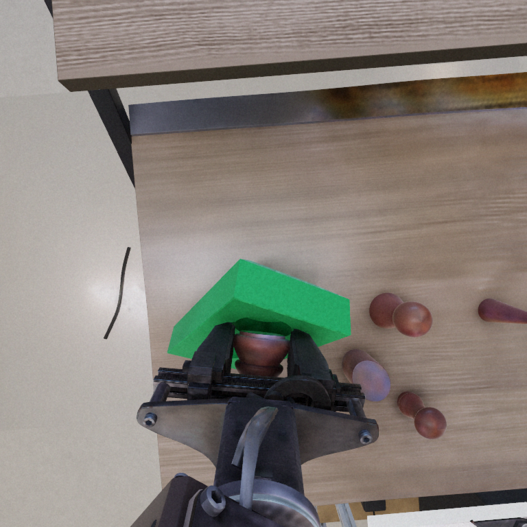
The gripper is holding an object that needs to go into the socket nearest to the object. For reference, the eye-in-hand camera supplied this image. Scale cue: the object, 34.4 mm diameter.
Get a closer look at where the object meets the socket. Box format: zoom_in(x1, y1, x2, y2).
zoom_in(220, 290, 350, 420)
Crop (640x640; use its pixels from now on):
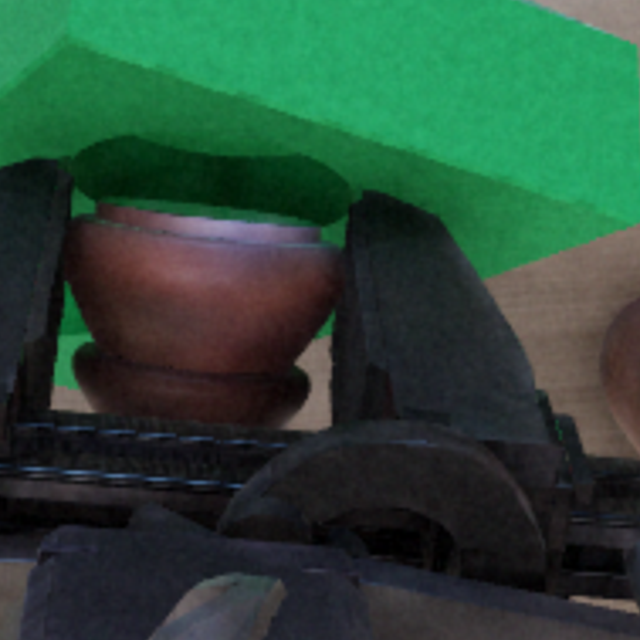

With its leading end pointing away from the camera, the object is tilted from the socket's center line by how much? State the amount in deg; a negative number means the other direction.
-23

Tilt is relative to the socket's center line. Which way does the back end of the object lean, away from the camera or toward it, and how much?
Away from the camera, 23 degrees.

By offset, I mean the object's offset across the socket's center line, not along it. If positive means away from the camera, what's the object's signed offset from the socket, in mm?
-8.3 mm

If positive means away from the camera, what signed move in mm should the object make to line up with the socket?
+8.3 mm

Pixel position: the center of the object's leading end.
(209, 211)

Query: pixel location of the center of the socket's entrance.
(210, 188)

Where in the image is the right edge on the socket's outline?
(353, 204)

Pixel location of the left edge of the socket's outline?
(68, 172)

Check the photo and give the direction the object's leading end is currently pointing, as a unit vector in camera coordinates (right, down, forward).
[0.11, -0.98, 0.16]

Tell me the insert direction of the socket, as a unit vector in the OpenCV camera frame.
[0.10, -0.85, 0.52]

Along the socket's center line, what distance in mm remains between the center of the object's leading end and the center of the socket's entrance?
5.9 mm

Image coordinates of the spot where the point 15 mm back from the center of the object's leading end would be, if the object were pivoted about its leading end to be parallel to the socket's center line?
(195, 335)

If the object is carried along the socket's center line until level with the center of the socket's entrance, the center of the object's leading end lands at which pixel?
(214, 164)
